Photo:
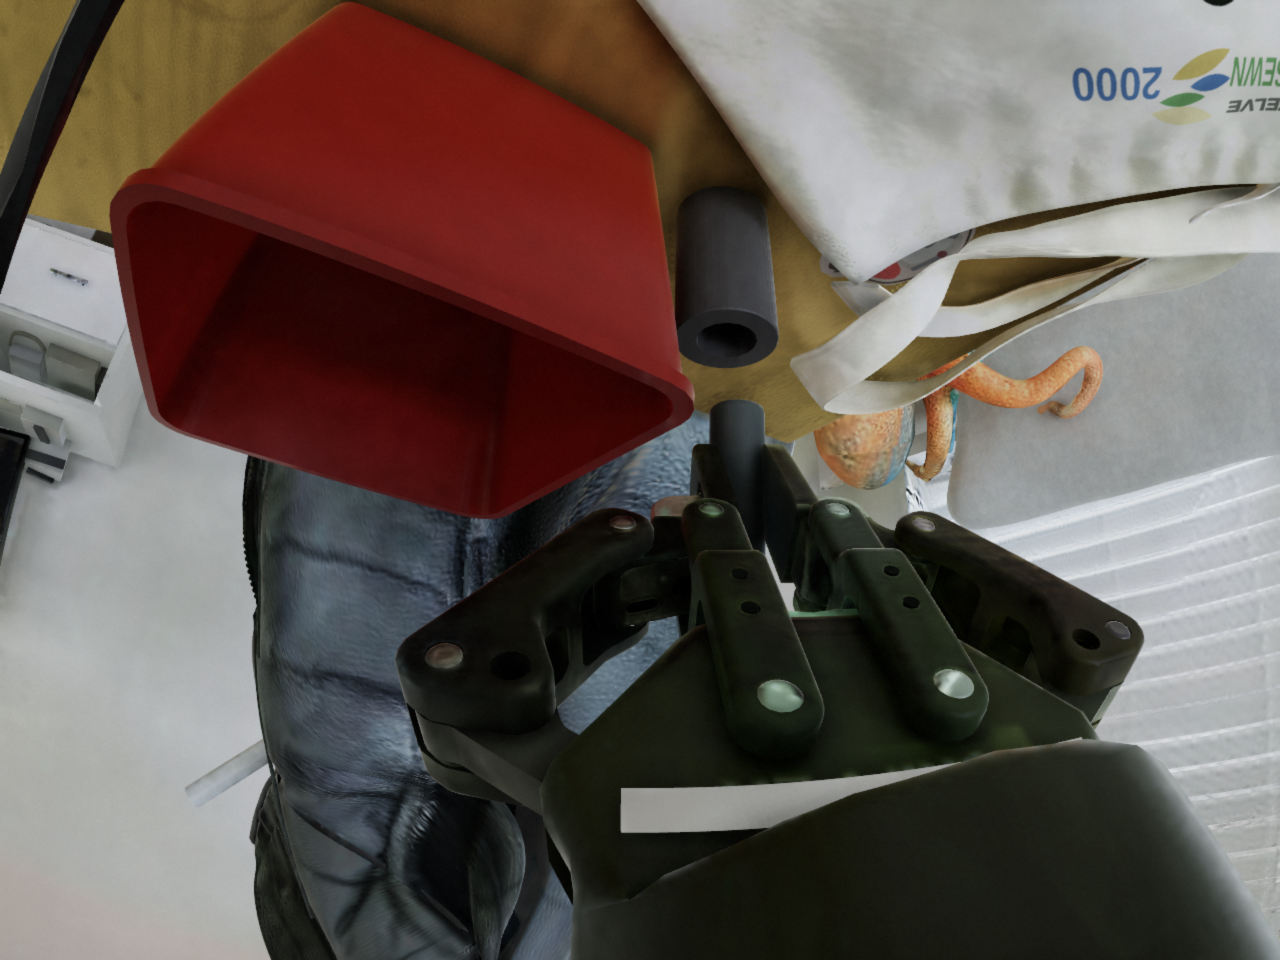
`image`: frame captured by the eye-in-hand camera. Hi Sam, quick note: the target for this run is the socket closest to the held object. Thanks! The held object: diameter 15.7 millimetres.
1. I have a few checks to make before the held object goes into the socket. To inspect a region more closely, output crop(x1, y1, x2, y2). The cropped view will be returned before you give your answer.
crop(610, 270, 920, 580)
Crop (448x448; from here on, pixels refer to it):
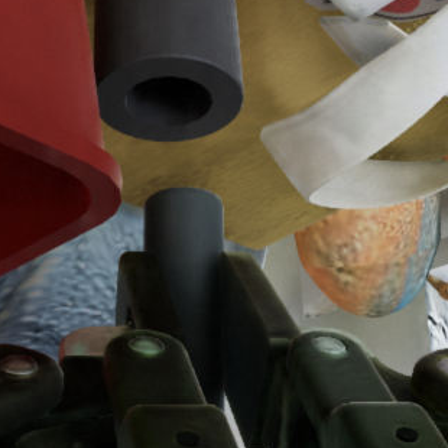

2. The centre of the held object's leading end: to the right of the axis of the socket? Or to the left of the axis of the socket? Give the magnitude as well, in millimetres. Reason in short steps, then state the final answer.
Leading end at (183,198), socket at (168,102)
Gap along the axis ≈ 23.5 mm
Pushed straight in, it lands at (180,102)
Its miss has a component of 12.3 px right
Scale that way ≈ 4.68 px/mm
Offset = 12.3 / 4.68 = 2.6 mm
Answer: Right, 2.6 mm

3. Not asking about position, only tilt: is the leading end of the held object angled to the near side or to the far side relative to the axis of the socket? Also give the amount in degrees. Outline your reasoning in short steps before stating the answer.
If it were straight, the held object would be seen about 61° from end-on
It's seen about 69° from end-on
Its back end leans 69 - 61 = 8° to the far side, so its leading end points to the near side
Answer: Near side, 8°

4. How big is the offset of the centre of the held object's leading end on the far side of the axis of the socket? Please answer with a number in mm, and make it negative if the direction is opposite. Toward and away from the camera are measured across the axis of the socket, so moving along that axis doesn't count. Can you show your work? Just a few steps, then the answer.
Leading end at (183,198), socket at (168,102)
Gap along the axis ≈ 23.5 mm
Pushed straight in, it lands at (180,102)
Its miss has a component of 0.1 px to the near side
Scale that way ≈ 2.65 px/mm
Offset = 0.1 / 2.65 = 0.0 mm
Answer: 0.0

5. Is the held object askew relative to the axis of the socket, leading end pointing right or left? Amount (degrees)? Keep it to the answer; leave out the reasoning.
Right, 1°
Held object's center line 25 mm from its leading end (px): (183,320)
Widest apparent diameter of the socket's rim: 89 px
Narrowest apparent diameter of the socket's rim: 50 px
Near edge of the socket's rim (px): (167,76)
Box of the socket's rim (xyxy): [123, 76, 212, 126]
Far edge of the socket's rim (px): (169,126)
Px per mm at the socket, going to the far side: 2.7
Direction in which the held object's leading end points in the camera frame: [0.04, -0.97, 0.24]
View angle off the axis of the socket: 55°
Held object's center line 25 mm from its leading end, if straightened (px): (185,314)
